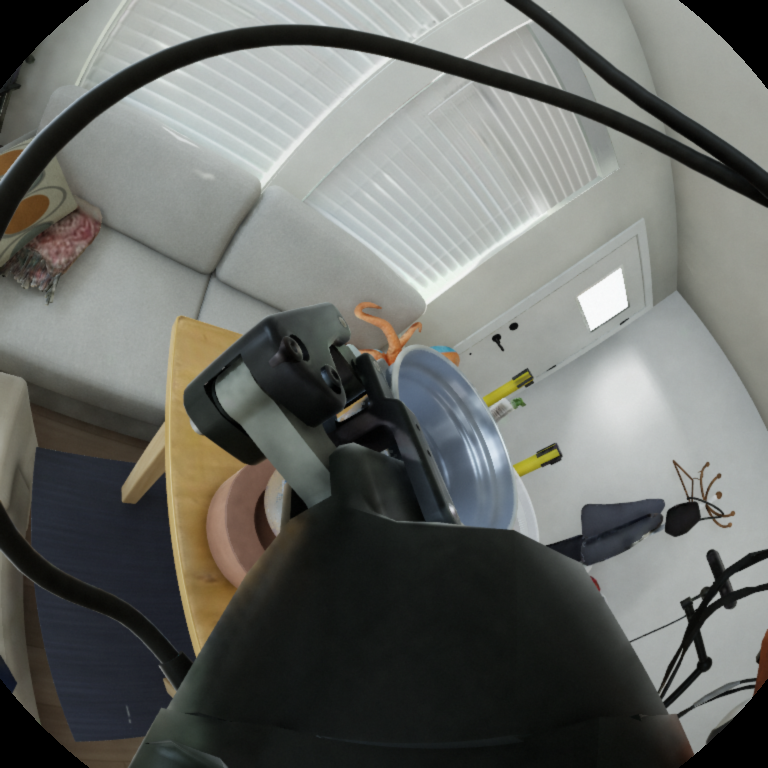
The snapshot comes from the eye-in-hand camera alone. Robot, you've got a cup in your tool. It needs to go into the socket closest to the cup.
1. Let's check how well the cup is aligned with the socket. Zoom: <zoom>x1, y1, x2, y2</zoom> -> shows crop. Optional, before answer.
<zoom>120, 290, 550, 720</zoom>
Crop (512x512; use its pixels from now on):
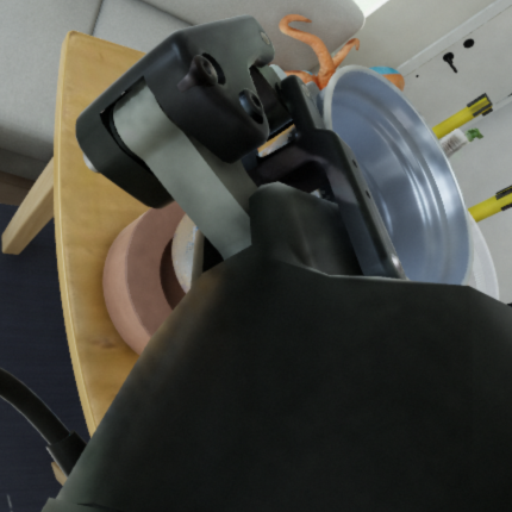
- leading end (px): (222, 260)
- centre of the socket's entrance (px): (211, 279)
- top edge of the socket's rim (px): (188, 227)
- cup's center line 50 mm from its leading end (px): (282, 236)
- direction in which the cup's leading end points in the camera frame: [-0.72, 0.48, 0.51]
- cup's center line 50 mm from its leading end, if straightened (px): (283, 233)
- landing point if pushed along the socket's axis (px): (194, 272)
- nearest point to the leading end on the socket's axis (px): (240, 268)
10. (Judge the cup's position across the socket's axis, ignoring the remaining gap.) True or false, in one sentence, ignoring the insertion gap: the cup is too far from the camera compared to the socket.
False, it is not too far from the camera.
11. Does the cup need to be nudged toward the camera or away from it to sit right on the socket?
Away from it
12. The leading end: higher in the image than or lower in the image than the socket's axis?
higher
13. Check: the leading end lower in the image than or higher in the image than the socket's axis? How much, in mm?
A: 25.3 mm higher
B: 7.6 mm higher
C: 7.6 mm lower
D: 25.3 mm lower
B
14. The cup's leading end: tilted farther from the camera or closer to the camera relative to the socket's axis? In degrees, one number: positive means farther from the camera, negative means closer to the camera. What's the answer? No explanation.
1.3
